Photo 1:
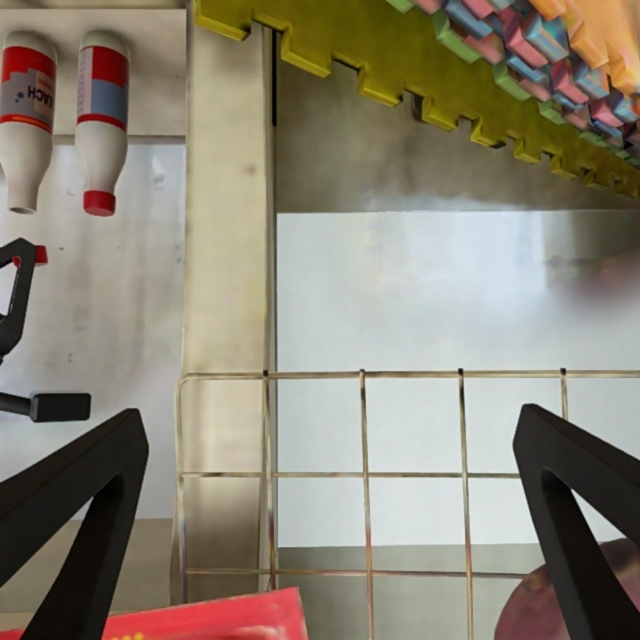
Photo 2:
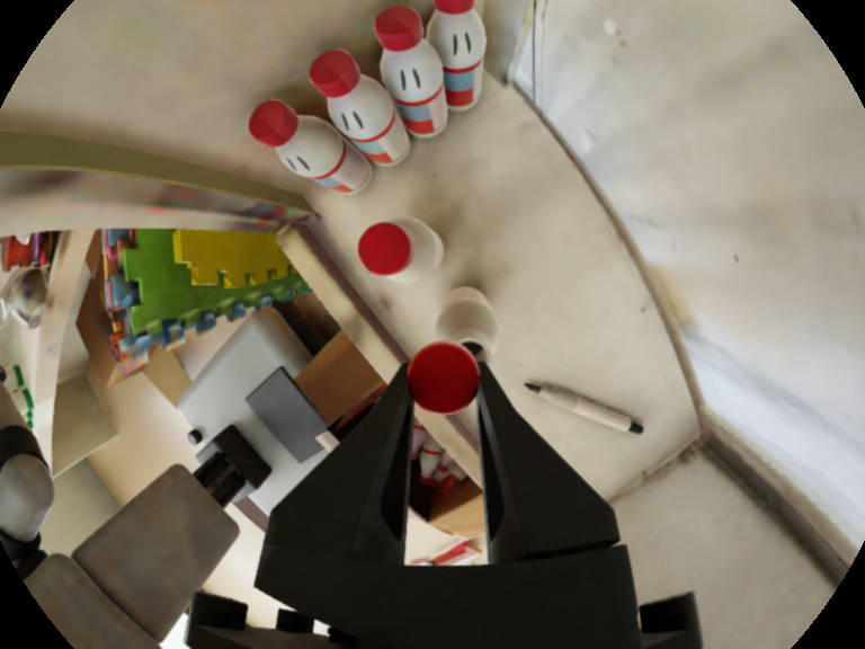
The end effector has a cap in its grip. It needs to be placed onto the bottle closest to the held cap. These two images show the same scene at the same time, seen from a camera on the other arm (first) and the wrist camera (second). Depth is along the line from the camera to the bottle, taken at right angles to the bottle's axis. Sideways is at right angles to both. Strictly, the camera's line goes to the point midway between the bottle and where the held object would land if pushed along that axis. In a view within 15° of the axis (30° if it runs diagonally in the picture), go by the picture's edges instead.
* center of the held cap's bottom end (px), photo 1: (28, 247)
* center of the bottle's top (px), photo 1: (22, 210)
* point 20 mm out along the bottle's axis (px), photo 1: (20, 234)
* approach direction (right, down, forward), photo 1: [-0.01, -0.99, 0.11]
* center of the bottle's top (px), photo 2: (469, 359)
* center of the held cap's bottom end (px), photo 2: (444, 374)
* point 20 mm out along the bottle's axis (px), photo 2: (470, 374)
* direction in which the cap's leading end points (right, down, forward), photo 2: [0.05, 0.01, 1.00]
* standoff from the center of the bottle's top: 33.1 mm
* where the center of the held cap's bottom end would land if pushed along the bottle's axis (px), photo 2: (447, 348)
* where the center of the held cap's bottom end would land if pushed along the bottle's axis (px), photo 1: (30, 208)
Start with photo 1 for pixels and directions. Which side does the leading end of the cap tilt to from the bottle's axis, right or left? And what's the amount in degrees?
left, 12 deg
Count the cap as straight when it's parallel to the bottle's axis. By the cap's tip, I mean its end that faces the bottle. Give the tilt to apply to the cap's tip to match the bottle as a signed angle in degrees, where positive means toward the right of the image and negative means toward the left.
+12°
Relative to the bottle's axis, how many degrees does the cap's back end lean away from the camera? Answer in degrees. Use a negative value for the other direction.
3
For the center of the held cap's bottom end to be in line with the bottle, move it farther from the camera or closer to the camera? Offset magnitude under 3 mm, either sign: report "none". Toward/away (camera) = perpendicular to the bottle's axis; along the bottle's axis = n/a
farther
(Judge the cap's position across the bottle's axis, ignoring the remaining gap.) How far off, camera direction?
9.7 mm too close to the camera.
